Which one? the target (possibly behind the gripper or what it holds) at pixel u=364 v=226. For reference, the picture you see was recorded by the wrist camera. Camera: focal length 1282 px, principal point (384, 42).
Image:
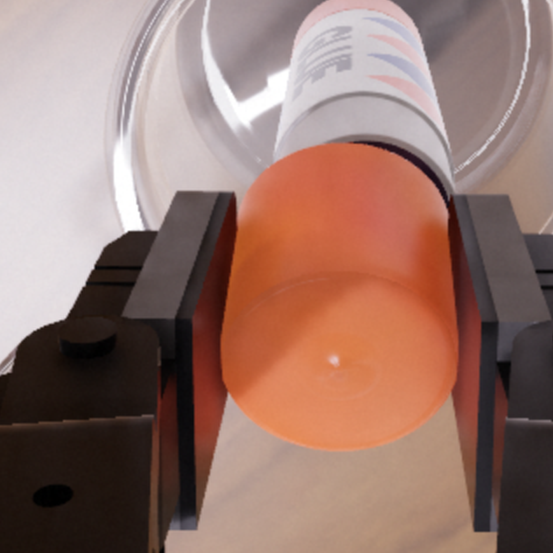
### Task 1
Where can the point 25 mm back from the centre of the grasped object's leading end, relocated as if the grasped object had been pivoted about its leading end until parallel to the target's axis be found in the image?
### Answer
(343, 316)
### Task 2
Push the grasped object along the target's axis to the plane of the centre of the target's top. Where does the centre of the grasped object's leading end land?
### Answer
(343, 222)
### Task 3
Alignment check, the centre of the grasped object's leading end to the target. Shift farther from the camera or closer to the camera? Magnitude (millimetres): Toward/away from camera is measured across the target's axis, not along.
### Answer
Farther, 0.5 mm
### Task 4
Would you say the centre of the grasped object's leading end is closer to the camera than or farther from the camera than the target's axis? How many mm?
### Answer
Closer, 0.5 mm
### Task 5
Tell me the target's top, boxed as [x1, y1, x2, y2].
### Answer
[268, 133, 460, 314]
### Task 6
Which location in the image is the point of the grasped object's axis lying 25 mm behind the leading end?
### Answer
(339, 368)
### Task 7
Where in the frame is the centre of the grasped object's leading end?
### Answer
(343, 232)
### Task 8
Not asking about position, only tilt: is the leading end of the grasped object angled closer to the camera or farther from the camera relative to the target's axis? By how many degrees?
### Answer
Closer, 15 degrees
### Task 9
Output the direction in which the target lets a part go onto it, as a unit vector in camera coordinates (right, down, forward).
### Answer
[-0.03, -0.22, 0.98]
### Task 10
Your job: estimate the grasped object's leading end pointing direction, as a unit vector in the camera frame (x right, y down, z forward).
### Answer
[-0.01, -0.46, 0.89]
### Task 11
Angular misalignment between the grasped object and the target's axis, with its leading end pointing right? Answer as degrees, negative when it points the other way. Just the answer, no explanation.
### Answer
1
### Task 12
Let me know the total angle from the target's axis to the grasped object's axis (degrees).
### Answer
15 degrees
